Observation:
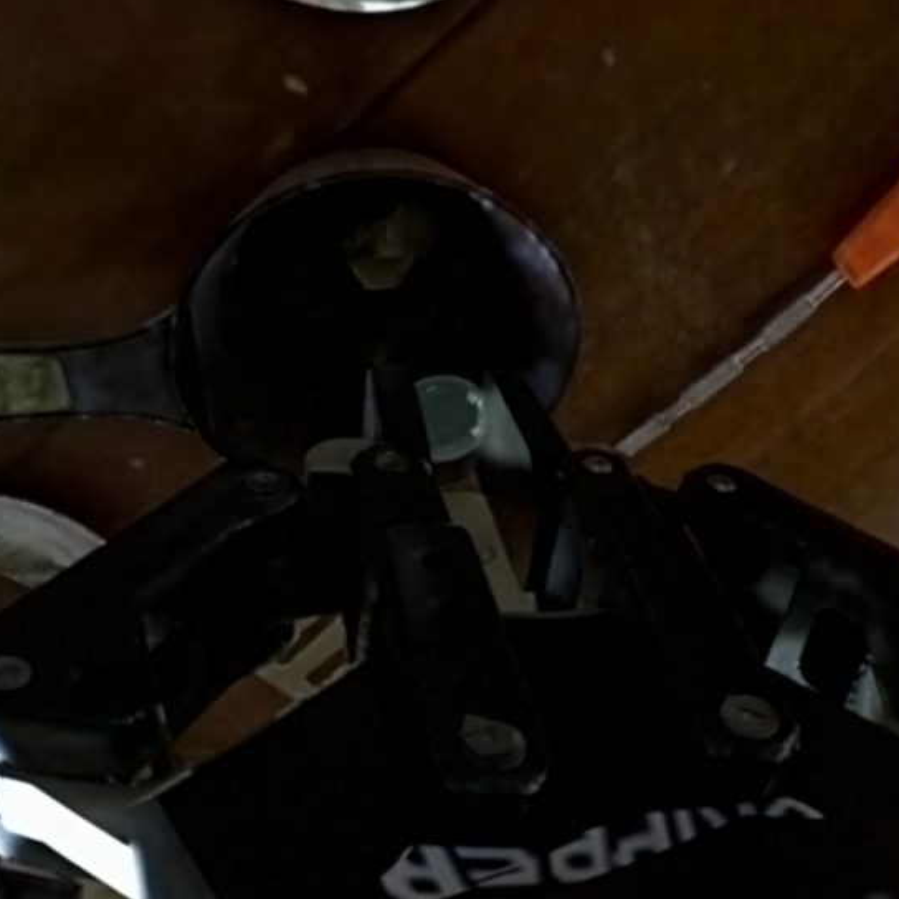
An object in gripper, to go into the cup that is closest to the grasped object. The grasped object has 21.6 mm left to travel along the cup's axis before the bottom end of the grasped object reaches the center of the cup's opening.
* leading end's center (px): (438, 407)
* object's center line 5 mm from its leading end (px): (441, 424)
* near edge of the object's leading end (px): (434, 370)
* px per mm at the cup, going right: 4.7
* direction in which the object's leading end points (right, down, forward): [0.00, -0.56, 0.83]
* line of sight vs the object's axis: 40°
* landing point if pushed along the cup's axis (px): (428, 347)
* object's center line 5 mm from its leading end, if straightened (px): (441, 423)

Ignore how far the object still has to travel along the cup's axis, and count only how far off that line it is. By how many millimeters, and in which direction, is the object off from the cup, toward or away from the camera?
1.3 mm toward the camera

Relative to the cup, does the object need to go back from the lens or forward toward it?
Back from the lens, 1.3 mm.

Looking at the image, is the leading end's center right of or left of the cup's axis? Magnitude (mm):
right, 10.5 mm

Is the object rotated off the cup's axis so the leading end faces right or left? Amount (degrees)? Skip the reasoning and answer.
left, 1°

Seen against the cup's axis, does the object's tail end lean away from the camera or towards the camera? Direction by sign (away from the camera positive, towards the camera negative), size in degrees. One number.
4
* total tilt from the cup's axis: 4°
